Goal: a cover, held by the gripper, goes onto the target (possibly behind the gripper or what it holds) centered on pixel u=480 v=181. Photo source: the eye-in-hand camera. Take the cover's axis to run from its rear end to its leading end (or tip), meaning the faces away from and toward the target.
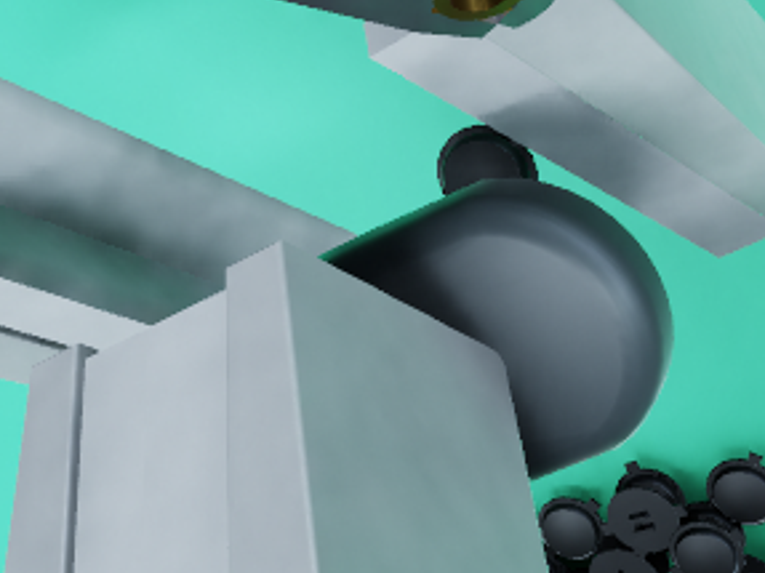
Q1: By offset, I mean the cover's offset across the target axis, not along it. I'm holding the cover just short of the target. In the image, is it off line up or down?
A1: up
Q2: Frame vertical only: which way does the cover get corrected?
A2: Toward the bottom
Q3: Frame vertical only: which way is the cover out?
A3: Toward the top
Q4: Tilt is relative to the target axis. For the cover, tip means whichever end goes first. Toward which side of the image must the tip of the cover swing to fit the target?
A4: Left
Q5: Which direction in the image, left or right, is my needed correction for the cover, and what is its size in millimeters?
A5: Left, 8.6 mm
